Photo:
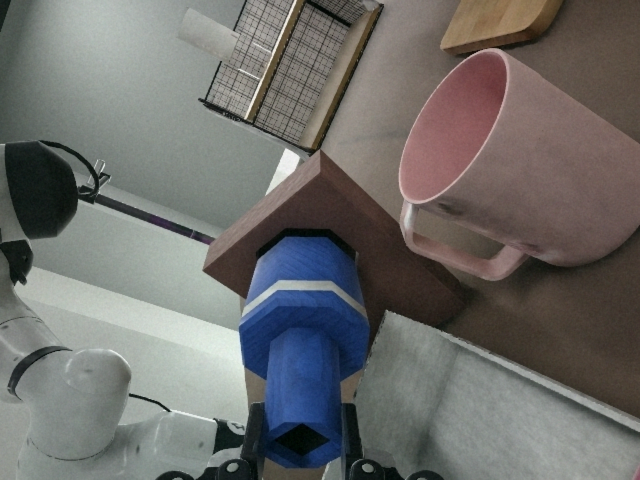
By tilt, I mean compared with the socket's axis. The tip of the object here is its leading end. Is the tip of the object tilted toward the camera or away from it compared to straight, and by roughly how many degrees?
Away from the camera, 4.6°
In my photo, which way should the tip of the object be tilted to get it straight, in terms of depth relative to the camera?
Toward the camera
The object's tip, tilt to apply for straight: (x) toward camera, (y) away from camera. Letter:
x
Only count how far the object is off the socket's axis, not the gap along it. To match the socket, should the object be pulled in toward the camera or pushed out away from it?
Pulled in
